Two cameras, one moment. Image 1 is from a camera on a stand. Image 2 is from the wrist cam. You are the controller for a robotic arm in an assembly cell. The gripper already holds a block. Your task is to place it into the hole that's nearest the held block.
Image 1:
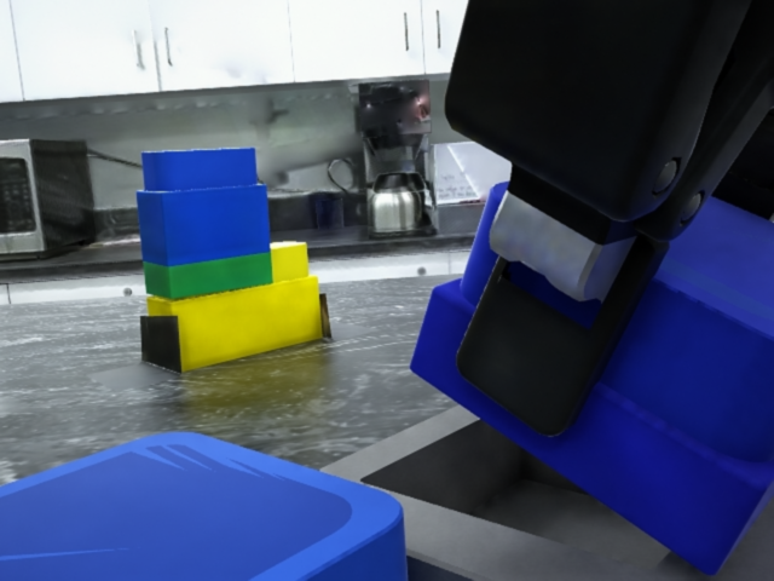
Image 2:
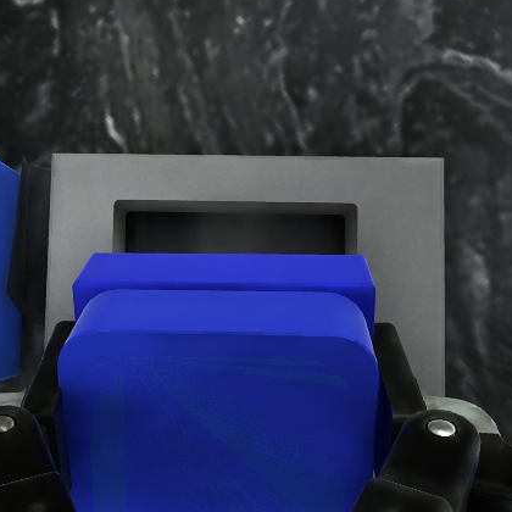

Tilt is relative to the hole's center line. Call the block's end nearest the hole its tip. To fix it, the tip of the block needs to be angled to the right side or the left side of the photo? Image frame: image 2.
It needs to be angled to the left side.
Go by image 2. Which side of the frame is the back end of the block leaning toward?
Left
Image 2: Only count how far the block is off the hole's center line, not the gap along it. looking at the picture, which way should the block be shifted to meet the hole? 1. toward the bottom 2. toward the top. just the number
2
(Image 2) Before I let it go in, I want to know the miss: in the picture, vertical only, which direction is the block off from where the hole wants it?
Down
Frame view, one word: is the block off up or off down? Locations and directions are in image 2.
down
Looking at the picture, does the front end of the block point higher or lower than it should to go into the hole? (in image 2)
higher
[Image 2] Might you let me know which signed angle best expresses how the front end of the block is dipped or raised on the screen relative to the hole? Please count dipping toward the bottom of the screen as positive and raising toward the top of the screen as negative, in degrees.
-24°
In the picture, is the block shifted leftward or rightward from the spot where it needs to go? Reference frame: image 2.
It's shifted leftward.
